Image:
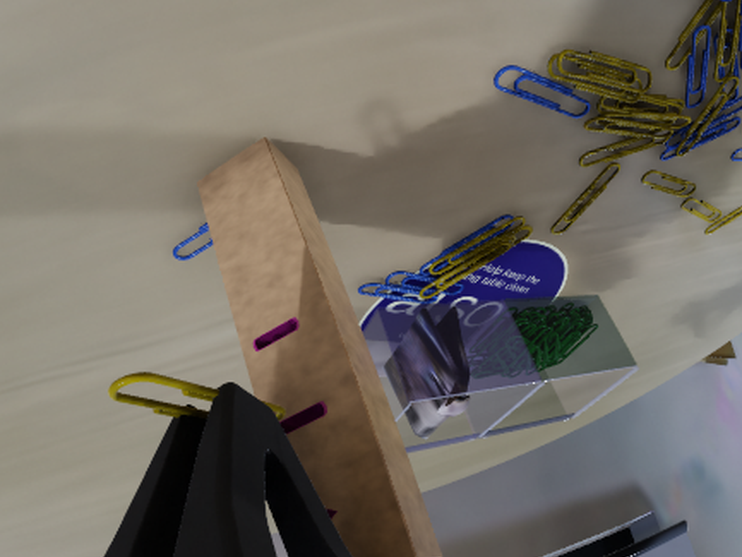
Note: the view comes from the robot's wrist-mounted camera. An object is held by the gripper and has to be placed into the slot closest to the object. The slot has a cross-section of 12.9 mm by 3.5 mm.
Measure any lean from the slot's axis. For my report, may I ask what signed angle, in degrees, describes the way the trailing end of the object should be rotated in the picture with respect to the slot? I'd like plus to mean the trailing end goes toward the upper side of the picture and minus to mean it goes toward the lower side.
+5°
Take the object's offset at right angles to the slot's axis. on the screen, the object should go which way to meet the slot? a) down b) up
b
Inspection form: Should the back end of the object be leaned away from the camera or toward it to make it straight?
The back end should be leaned 2° away from the camera.
